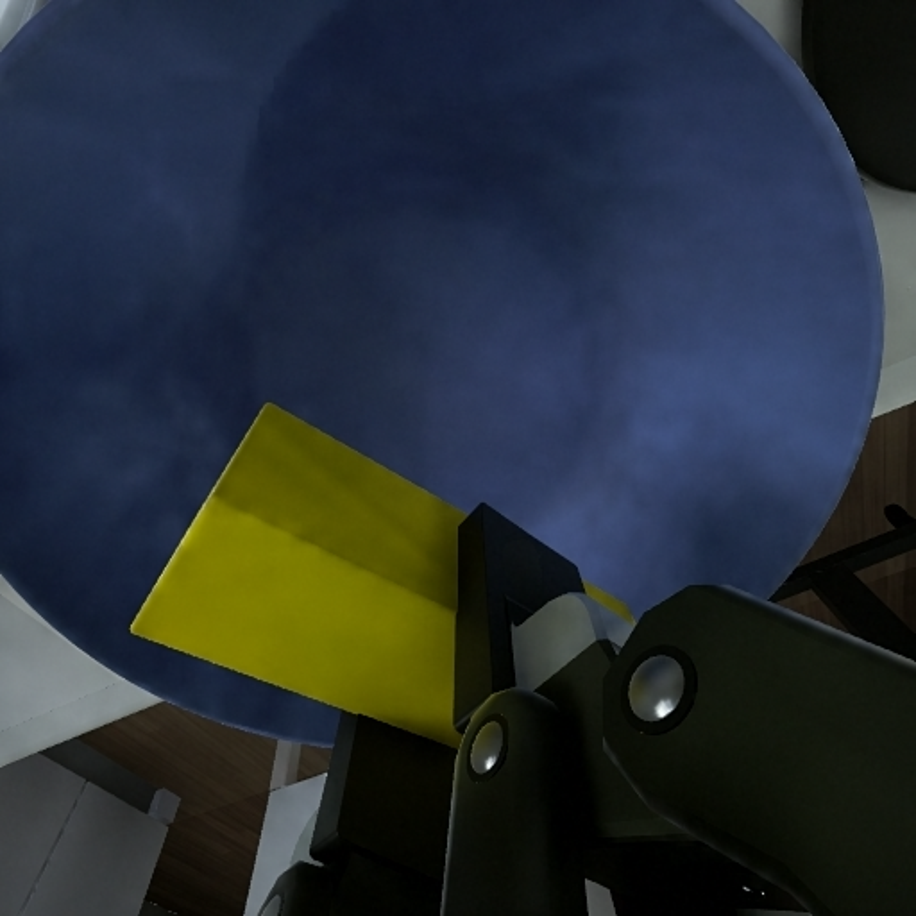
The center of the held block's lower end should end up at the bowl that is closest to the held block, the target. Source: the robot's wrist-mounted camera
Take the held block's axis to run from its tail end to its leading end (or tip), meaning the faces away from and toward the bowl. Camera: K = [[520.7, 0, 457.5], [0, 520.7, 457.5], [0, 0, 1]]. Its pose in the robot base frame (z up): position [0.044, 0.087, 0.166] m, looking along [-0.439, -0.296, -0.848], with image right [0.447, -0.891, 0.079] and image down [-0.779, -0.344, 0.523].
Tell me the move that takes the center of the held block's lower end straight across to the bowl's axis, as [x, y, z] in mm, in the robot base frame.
[7.6, 3.8, 0.0]

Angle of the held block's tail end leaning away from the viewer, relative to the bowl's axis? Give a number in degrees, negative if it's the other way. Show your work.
If it were straight, the held block would be seen about 43° from end-on
It's seen about 41° from end-on
Its tail end leans 43 - 41 = 2° toward the viewer, so its leading end points away from the viewer
=> -2

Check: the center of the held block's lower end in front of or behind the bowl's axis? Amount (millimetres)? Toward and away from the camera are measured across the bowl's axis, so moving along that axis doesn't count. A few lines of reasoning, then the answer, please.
Leading end at (433, 562), bowl at (431, 506)
Gap along the axis ≈ 6.2 mm
Pushed straight in, it lands at (432, 540)
Its miss has a component of 34.0 px away from the viewer
Scale that way ≈ 3.97 px/mm
Offset = 34.0 / 3.97 = 8.6 mm
=> behind, 8.6 mm

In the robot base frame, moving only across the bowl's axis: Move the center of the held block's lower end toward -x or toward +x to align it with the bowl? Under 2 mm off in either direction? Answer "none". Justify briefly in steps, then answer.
Move to the right ≈ 0.2 mm, along [0.47, -0.88, 0.00]
Move away from the viewer ≈ -8.6 mm, along [-0.88, -0.47, 0.00]
x: 0.2 × 0.47 + -8.6 × -0.88 = 7.7 mm
=> +x

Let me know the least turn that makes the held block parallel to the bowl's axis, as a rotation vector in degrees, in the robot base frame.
[1, -1, 0]

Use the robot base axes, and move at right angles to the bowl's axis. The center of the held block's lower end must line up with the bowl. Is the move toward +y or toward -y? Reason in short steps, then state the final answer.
Move to the right ≈ 0.2 mm, along [0.47, -0.88, 0.00]
Move away from the viewer ≈ -8.6 mm, along [-0.88, -0.47, 0.00]
y: 0.2 × -0.88 + -8.6 × -0.47 = 3.9 mm
=> +y

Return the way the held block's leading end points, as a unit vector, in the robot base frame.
[-0.02, -0.01, -1.00]

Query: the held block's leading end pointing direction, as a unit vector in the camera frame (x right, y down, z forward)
[-0.08, -0.50, 0.86]
